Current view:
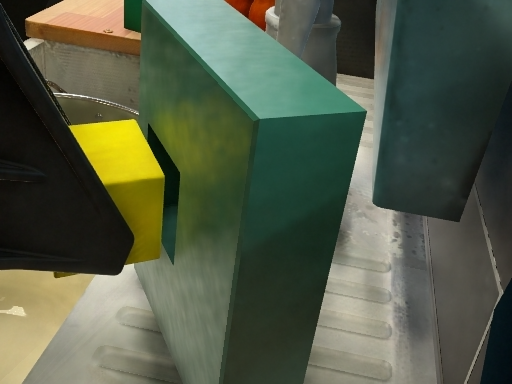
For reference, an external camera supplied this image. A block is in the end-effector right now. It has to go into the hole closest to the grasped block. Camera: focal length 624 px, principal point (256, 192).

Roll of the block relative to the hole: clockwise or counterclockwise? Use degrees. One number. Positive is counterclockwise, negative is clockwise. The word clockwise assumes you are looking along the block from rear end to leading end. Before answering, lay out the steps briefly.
Across its leading end, its midline runs from (146, 227) to (149, 145)
Matched to the hole, that would run from (147, 229) to (148, 142)
So it's rolled about 5° clockwise
=> -5
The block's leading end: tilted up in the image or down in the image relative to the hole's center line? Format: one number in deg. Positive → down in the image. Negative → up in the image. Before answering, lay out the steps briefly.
Leading end at (148, 188)
10 mm back along its center line: (113, 193)
If it were straight, that would be at (113, 192)
The difference has a component of 1.1 px down in the image
At about 3.58 px/mm, that's 1.1 / 3.58 = 0.3 mm
Its rear end leans asin(0.3 / 10) = 2° that way, so its leading end points up in the image
=> -2
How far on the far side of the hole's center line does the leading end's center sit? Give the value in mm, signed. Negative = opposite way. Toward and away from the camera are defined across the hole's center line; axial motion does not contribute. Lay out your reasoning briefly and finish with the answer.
Leading end at (148, 188), hole at (160, 192)
Gap along the axis ≈ 2.6 mm
Pushed straight in, it lands at (157, 187)
Its miss has a component of 2.9 px away from the camera
Scale that way ≈ 0.93 px/mm
Offset = 2.9 / 0.93 = 3.1 mm
=> 3.1
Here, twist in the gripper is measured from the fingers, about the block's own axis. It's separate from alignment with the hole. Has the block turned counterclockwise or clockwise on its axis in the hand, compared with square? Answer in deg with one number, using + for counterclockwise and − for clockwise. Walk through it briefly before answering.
Across its leading end, its midline runs from (146, 227) to (149, 145)
Square in the fingers, that would run from (149, 232) to (147, 140)
So it's rolled about 10° clockwise
=> -10
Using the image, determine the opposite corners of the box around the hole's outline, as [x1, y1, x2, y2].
[144, 122, 180, 266]
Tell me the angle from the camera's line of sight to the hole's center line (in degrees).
75 degrees
